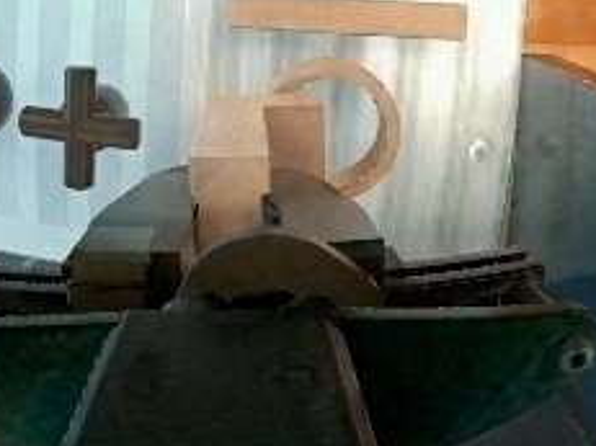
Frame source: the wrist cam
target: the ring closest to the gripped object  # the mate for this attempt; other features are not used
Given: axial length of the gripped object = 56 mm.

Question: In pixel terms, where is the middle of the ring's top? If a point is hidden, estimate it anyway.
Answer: (329,134)

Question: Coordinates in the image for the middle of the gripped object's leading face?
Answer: (263,144)

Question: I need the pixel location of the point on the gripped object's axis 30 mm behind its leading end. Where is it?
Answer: (267,180)

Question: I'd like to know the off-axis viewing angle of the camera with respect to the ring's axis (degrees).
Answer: 15°

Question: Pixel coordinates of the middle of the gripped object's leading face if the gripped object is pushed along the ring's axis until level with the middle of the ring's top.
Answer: (263,143)

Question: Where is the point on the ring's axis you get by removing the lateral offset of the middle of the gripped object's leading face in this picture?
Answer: (330,136)

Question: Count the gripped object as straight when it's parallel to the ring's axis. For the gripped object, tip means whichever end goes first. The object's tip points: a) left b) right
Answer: a

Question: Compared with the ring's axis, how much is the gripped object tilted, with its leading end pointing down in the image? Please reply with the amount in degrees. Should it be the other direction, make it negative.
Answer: -1

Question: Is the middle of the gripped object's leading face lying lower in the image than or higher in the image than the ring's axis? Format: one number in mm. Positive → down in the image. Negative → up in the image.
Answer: +2

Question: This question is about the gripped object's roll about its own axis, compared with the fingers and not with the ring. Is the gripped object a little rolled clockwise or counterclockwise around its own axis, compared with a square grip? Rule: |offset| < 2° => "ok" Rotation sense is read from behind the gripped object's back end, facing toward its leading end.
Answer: ok
